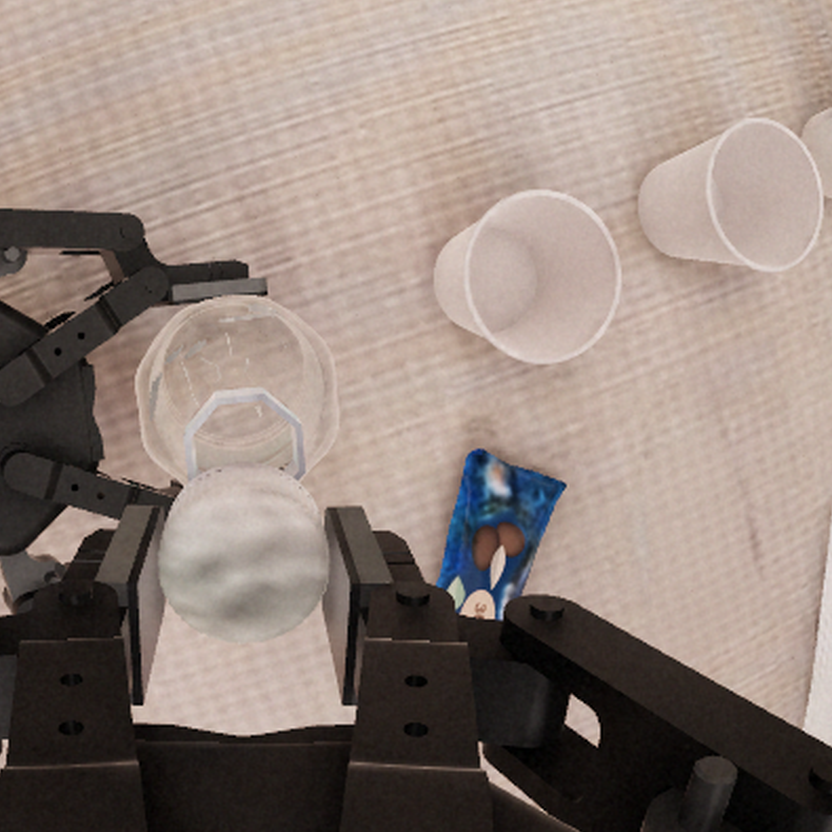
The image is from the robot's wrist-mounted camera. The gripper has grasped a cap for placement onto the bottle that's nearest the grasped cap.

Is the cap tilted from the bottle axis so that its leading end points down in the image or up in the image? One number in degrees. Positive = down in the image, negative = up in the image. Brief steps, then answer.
Leading end at [244, 536]
10 mm back along its center line: [244, 556]
If it were straight, that would be at [245, 552]
The difference has a component of 4.5 px down in the image
At about 5.06 px/mm, that's 4.5 / 5.06 = 0.9 mm
Its back end leans asin(0.9 / 10) = 5° that way, so its leading end points up in the image
=> -5
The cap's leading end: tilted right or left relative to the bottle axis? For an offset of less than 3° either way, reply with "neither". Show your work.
Leading end at [244, 536]
10 mm back along its center line: [244, 556]
If it were straight, that would be at [245, 552]
The difference has a component of 1.3 px left
At about 5.35 px/mm, that's 1.3 / 5.35 = 0.2 mm
Its back end leans asin(0.2 / 10) = 1° that way, so its leading end points right
=> neither
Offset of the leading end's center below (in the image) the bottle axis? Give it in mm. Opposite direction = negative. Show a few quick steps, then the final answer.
Leading end at [244, 536], bottle at [244, 454]
Gap along the axis ≈ 8.9 mm
Pushed straight on, it lands at [243, 525]
Its miss has a component of 70.7 px down in the image
Scale that way ≈ 4.69 px/mm
Offset = 70.7 / 4.69 = 15.1 mm
=> 15.1
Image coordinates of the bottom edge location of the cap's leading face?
[244, 607]
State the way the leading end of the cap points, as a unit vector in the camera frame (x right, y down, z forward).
[0.02, -0.18, 0.98]
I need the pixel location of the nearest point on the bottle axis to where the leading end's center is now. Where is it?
[245, 462]
